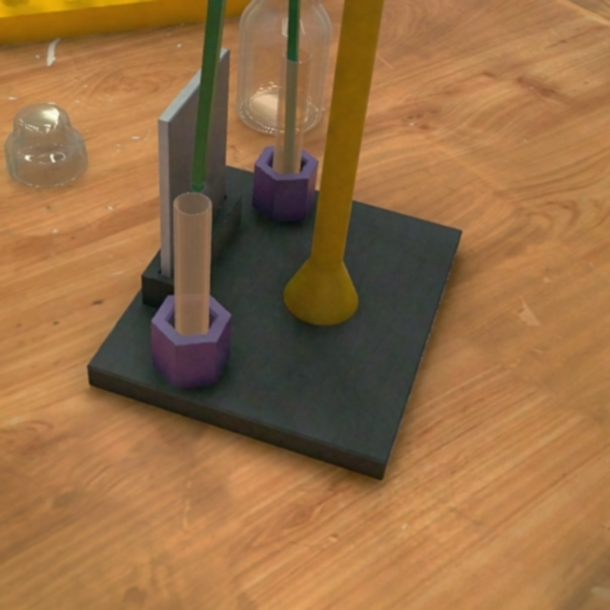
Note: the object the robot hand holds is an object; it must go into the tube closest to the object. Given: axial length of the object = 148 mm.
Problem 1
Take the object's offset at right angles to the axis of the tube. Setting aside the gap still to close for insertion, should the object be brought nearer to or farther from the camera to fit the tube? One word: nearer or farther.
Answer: nearer
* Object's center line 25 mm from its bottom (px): (202, 136)
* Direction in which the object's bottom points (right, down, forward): [-0.17, 0.57, 0.81]
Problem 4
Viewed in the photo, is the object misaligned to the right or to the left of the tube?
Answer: Right
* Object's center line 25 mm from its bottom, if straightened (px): (197, 126)
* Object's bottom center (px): (197, 190)
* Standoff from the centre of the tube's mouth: 3.7 mm
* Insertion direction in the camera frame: [-0.09, 0.71, 0.70]
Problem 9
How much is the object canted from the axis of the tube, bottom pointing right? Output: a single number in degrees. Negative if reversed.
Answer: -4
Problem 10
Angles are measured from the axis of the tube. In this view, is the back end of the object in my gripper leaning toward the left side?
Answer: No
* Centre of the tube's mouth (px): (192, 203)
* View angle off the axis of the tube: 52 deg
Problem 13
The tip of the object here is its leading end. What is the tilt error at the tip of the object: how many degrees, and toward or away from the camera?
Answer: 11° away from the camera
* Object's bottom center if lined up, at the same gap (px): (192, 194)
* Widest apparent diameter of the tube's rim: 32 px
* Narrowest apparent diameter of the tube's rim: 20 px
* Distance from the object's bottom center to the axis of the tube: 2.5 mm
